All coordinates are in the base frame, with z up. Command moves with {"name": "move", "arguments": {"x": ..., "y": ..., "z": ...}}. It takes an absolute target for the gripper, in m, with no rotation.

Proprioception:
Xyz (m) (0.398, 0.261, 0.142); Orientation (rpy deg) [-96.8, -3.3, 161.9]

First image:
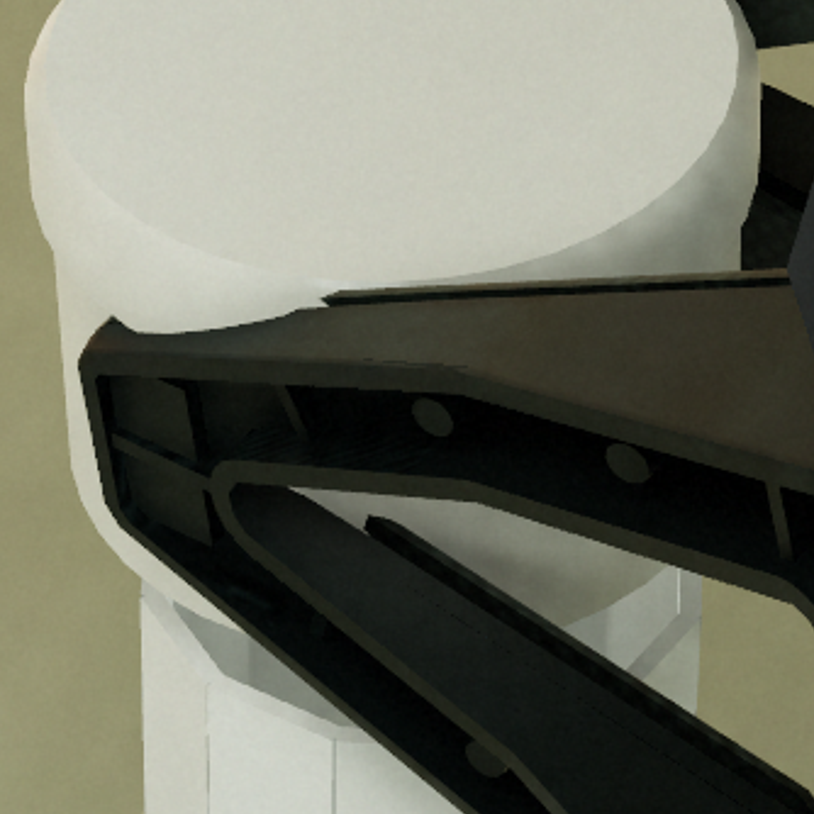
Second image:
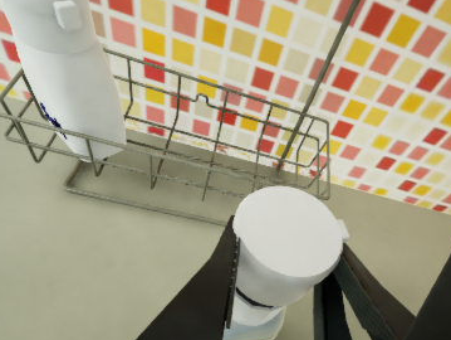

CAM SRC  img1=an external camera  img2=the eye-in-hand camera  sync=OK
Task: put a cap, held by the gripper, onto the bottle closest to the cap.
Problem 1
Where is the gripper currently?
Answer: (0.398, 0.261, 0.142)

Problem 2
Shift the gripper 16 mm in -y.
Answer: {"name": "move", "arguments": {"x": 0.398, "y": 0.245, "z": 0.142}}

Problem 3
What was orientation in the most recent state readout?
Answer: [-96.8, -3.3, 161.9]
